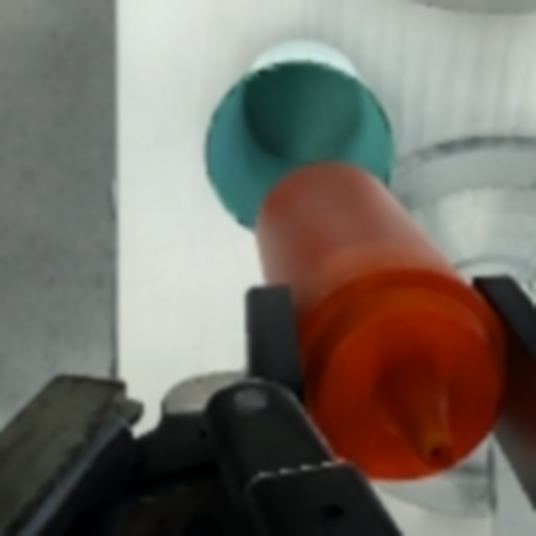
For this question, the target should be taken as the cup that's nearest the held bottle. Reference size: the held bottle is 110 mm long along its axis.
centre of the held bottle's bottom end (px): (327, 230)
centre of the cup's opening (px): (298, 155)
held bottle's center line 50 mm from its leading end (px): (362, 303)
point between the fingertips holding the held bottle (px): (378, 331)
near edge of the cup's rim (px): (299, 65)
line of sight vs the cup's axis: 14.2°
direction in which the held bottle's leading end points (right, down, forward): [-0.05, -0.24, 0.97]

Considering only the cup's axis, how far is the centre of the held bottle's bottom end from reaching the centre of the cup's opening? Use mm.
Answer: Unclear when looking along the axis: probably 14 to 40 mm. A look from the side would help.

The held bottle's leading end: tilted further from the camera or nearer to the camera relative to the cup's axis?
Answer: further

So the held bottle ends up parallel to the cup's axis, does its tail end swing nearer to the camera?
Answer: no

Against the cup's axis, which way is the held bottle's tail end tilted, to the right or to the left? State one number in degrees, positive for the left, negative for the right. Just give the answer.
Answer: -6.8

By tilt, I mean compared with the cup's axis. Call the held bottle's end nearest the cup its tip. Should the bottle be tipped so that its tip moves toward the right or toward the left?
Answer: Its tip should move toward the right.

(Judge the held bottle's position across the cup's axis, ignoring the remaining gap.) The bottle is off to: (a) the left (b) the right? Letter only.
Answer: b

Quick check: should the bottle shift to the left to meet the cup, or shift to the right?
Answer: It should shift to the left.

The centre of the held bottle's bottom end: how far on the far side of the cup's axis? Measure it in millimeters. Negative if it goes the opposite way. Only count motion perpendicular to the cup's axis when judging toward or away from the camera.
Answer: 13.4

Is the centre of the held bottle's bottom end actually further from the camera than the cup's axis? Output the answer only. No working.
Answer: yes
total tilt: 7.4°
